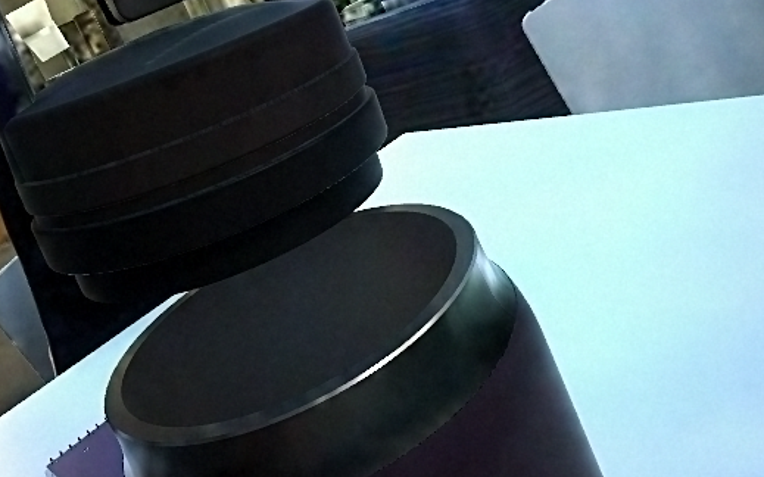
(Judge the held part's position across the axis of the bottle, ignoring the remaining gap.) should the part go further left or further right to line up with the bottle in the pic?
further right
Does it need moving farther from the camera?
No.
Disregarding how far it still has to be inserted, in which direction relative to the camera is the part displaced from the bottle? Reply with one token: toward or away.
away
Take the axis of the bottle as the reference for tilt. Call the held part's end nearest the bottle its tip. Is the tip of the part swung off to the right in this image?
No.
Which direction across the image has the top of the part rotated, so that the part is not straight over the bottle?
Right
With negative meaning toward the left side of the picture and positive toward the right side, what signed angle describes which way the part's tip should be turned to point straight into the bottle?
+4°
